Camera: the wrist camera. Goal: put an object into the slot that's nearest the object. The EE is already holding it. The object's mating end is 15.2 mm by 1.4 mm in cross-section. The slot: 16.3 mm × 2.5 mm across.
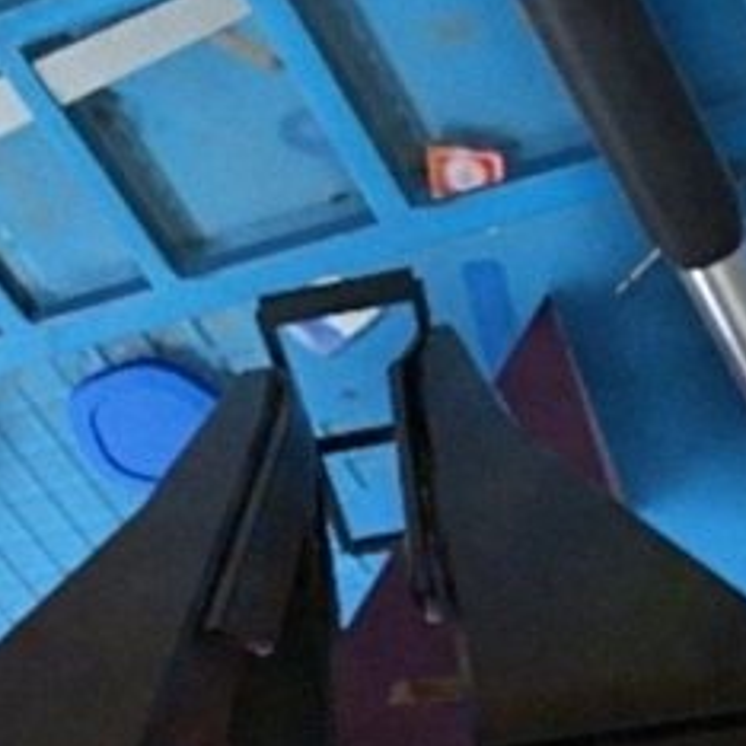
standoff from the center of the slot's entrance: 18.1 mm
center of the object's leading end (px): (410, 543)
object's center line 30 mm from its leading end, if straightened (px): (305, 323)
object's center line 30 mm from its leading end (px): (343, 309)
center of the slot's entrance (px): (476, 687)
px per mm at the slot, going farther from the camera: 7.0
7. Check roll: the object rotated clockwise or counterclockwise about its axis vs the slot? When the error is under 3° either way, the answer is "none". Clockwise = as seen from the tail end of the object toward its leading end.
counterclockwise
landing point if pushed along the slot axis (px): (465, 658)
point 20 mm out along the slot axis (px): (415, 558)
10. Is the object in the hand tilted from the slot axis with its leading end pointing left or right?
left
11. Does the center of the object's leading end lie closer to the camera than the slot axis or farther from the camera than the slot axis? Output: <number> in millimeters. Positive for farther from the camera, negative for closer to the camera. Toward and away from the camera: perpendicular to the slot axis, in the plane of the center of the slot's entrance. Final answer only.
4.5
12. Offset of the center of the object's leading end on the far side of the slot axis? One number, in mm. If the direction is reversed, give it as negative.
4.5
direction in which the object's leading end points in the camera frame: [0.25, 0.76, 0.59]
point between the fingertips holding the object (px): (371, 414)
